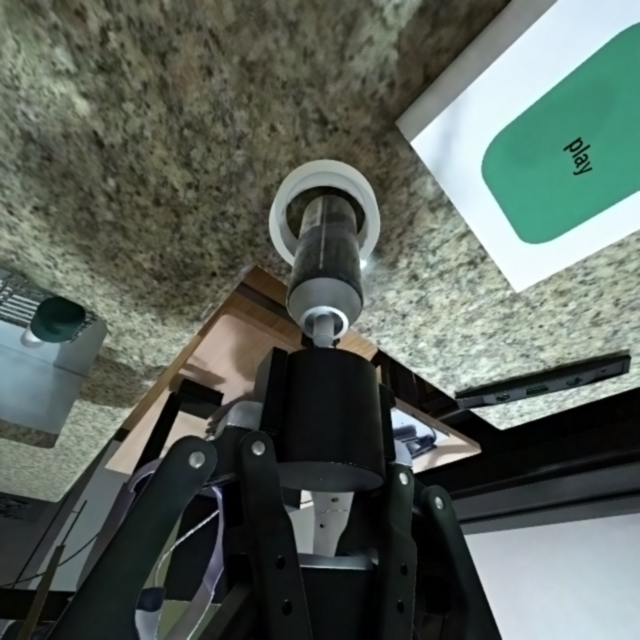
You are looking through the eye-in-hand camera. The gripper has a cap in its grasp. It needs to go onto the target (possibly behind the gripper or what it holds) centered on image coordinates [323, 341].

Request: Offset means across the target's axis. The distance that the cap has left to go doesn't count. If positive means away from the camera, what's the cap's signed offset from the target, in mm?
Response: -2.6 mm

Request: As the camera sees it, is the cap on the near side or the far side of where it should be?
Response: the near side

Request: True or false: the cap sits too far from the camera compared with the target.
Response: False

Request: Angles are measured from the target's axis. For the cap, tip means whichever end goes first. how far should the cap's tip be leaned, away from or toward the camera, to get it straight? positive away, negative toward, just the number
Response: +5.0°

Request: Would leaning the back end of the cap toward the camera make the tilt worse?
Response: No

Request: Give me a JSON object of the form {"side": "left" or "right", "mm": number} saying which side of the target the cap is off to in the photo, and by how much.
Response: {"side": "right", "mm": 2.4}

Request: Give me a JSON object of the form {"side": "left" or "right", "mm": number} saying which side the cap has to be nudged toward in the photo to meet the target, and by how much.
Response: {"side": "left", "mm": 2.4}

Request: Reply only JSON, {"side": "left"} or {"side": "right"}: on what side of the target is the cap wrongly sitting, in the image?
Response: {"side": "right"}
